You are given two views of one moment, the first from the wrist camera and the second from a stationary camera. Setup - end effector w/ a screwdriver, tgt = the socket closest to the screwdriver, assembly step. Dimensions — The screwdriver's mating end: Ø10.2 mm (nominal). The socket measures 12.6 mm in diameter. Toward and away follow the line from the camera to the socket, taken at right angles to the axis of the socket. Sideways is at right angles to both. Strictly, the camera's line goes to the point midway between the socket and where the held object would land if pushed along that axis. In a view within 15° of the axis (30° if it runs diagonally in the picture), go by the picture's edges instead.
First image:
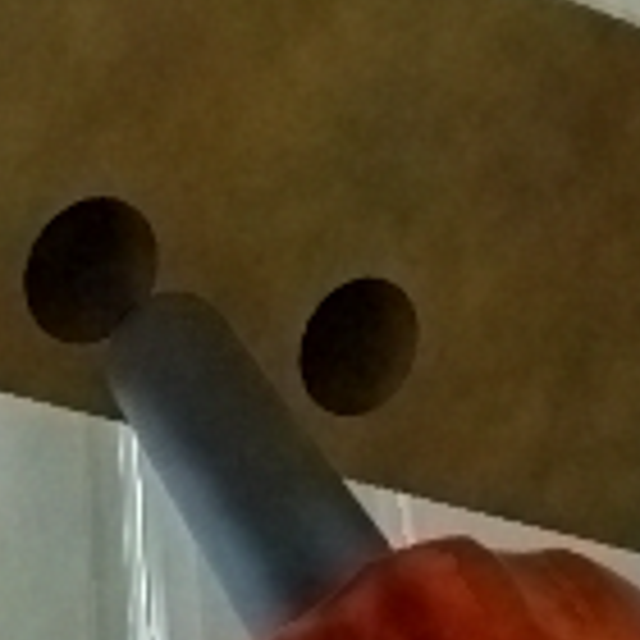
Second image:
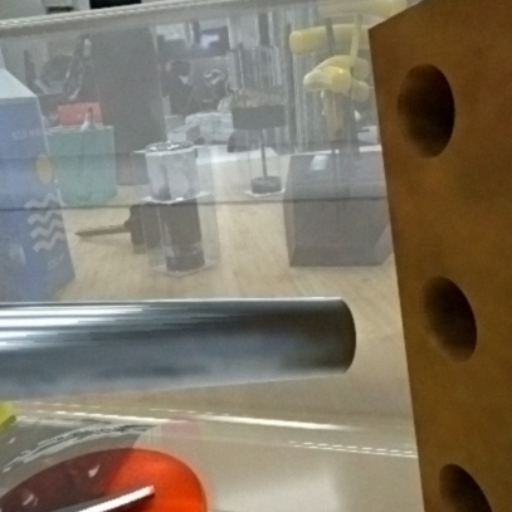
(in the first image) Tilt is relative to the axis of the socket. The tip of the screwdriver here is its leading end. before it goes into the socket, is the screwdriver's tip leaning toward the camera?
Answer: no

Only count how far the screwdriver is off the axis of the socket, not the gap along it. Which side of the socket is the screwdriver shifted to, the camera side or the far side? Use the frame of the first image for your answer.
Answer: The camera side, 2.0 mm.
